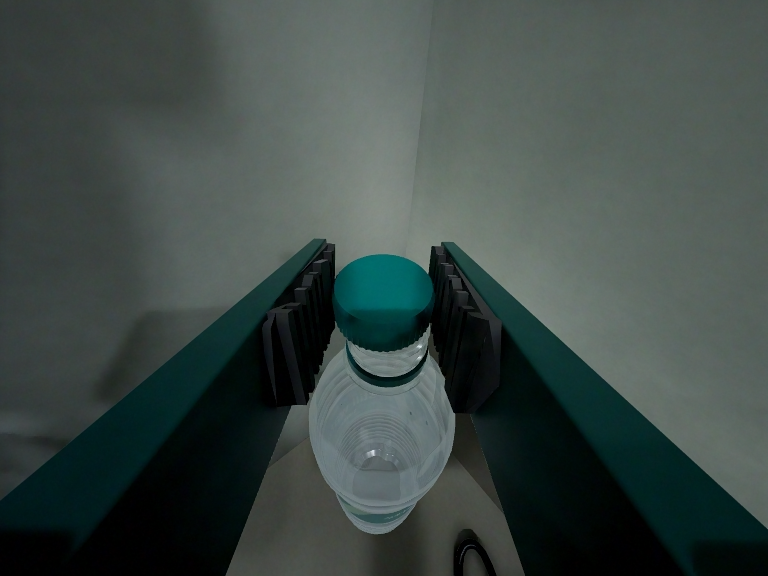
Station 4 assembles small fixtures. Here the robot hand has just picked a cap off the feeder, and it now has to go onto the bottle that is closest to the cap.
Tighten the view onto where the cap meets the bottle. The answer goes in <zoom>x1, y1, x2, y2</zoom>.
<zoom>300, 240, 470, 410</zoom>
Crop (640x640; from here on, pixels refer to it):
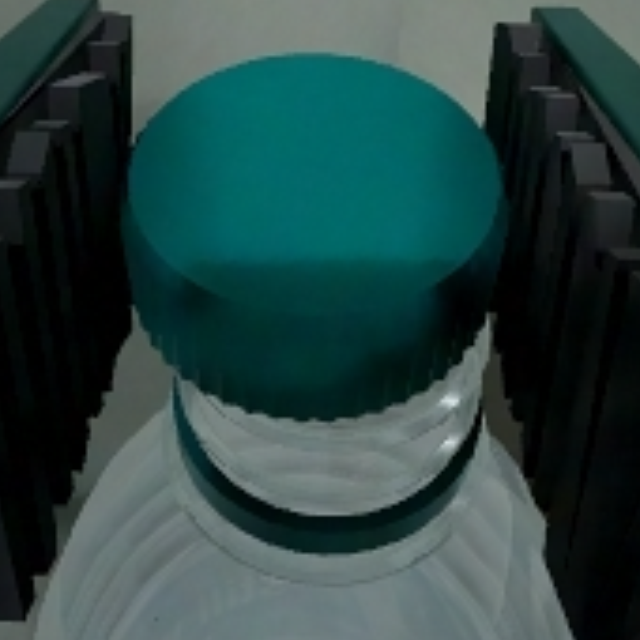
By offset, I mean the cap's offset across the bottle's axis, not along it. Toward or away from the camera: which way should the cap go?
Toward the camera
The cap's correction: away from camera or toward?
Toward the camera.
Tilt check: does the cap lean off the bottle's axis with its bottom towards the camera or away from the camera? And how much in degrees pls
4.0° away
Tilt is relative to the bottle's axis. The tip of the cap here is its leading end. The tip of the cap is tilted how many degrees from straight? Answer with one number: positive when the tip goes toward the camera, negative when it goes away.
-4.0°
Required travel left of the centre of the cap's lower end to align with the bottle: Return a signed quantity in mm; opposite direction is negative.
-2.1
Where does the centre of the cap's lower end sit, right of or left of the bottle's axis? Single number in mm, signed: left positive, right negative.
2.1
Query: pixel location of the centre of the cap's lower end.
[312, 261]
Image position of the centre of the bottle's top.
[333, 308]
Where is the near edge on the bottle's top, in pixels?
[327, 448]
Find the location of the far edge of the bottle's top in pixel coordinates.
[338, 200]
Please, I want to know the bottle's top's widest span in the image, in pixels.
318
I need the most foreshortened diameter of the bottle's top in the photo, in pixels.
244
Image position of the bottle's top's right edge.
[492, 317]
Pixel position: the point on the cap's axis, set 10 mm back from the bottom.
[314, 182]
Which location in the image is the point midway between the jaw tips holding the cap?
[312, 132]
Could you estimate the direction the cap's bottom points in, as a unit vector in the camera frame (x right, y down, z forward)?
[-0.02, 0.70, 0.71]
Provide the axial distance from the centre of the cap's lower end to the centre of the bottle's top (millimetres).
2.9
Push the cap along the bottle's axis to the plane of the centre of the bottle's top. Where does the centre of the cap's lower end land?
[311, 283]
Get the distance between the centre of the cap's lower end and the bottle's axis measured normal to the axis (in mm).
3.5
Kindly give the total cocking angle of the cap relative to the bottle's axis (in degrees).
4.1
